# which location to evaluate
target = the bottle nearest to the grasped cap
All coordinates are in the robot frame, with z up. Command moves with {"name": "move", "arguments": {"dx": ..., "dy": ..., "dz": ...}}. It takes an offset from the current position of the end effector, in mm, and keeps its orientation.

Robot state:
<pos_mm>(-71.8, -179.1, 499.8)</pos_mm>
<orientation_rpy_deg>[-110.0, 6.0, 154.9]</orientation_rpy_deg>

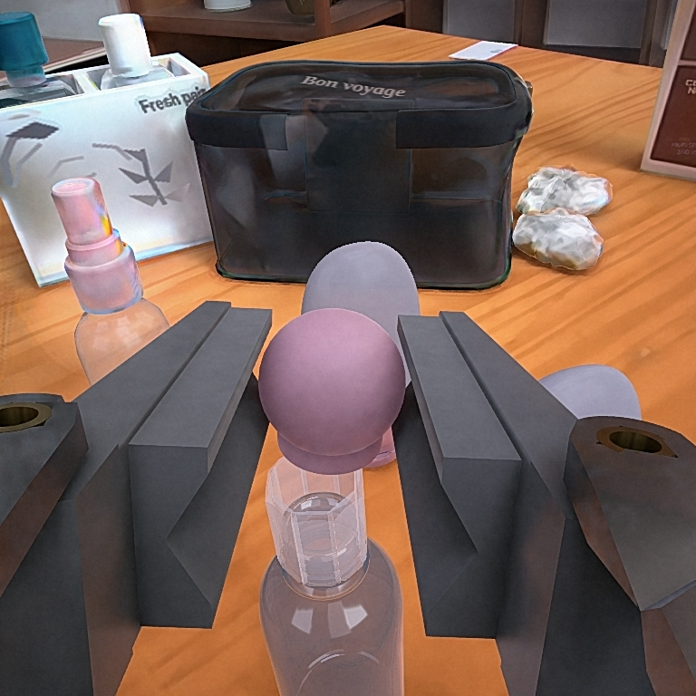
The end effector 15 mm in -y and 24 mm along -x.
{"name": "move", "arguments": {"dx": -24.0, "dy": -15.0, "dz": 0.0}}
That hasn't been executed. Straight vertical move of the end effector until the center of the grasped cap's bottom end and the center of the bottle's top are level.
{"name": "move", "arguments": {"dx": 0.0, "dy": 0.0, "dz": -4.9}}
